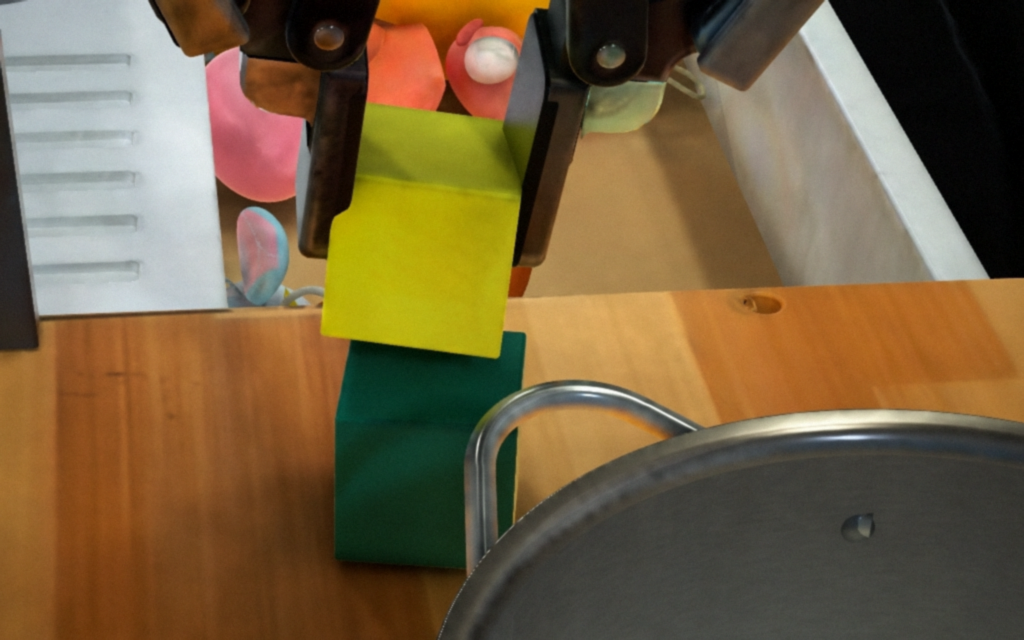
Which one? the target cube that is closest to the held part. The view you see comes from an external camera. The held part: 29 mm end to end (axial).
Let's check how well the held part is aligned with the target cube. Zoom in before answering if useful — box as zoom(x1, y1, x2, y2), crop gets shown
zoom(100, 120, 600, 620)
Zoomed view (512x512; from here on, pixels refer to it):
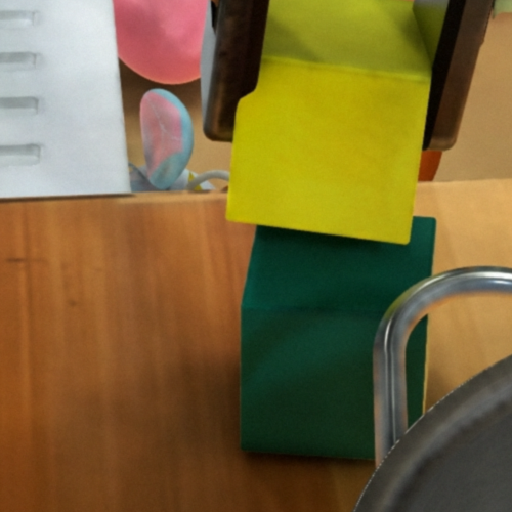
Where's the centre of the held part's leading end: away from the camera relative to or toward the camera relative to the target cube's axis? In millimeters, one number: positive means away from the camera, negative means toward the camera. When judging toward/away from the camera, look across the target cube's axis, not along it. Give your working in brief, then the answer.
Leading end at (325, 191), target cube at (341, 259)
Gap along the axis ≈ 7.6 mm
Pushed straight on, it lands at (324, 230)
Its miss has a component of 27.8 px away from the camera
Scale that way ≈ 3.43 px/mm
Offset = 27.8 / 3.43 = 8.1 mm
Answer: 8.1
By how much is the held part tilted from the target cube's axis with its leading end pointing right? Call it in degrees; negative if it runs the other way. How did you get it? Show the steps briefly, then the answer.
Leading end at (325, 191)
20 mm back along its center line: (338, 80)
If it were straight, that would be at (327, 84)
The difference has a component of 10.0 px right
At about 6.37 px/mm, that's 10.0 / 6.37 = 1.6 mm
Its rear end leans asin(1.6 / 20) = 5° that way, so its leading end points left
Answer: -5
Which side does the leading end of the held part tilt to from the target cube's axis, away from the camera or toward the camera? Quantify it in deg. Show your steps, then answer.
If it were straight, the held part would be seen about 58° from end-on
It's seen about 62° from end-on
Its rear end leans 62 - 58 = 4° away from the camera, so its leading end points toward the camera
Answer: toward, 4°
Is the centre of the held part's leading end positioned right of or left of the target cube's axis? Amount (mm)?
left, 2.9 mm
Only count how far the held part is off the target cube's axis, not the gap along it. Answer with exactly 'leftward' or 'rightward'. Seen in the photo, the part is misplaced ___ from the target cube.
leftward
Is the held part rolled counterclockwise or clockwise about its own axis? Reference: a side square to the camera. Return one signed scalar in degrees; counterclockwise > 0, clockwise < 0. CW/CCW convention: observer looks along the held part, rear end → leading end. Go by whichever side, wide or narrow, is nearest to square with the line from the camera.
-2
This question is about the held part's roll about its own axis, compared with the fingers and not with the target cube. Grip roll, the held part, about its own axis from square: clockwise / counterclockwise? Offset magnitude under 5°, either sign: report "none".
clockwise
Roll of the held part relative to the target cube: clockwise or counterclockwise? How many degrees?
clockwise, 1°
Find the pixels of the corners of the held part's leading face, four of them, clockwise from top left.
(246, 139), (419, 162), (408, 246), (224, 222)
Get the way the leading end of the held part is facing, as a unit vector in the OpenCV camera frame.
[-0.12, 0.87, 0.47]
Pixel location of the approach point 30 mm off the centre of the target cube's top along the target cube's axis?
(346, 97)
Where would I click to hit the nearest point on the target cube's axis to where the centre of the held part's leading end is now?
(342, 219)
